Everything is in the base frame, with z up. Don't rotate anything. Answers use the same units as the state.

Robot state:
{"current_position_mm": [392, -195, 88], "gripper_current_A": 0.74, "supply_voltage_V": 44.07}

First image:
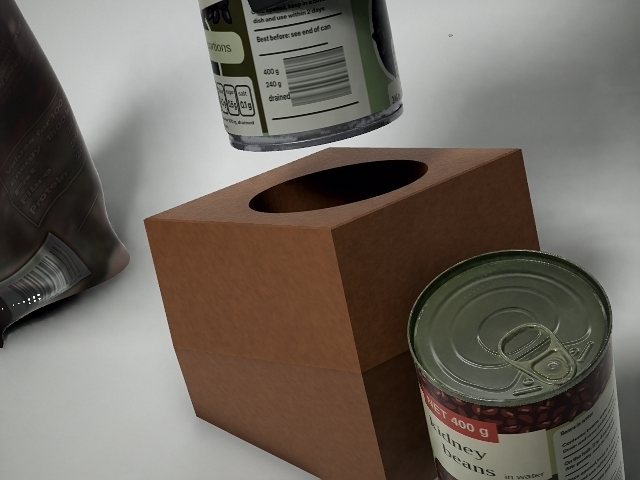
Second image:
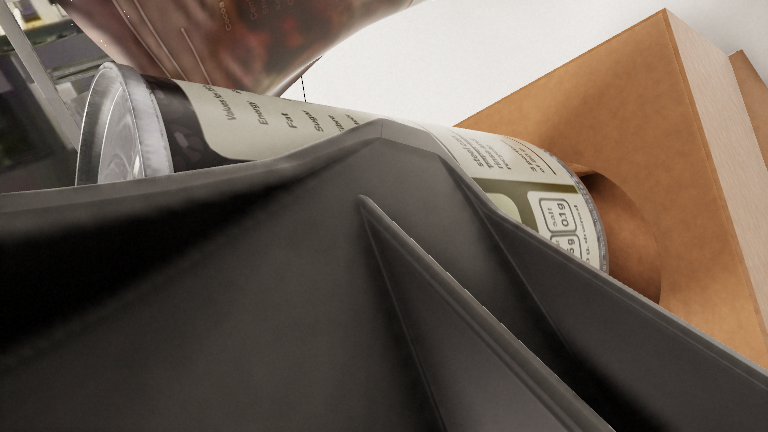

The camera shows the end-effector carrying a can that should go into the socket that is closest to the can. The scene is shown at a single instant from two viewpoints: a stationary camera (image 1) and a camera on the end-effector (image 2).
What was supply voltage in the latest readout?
44.07 V
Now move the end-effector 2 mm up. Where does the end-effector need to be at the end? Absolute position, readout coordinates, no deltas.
[392, -195, 90]
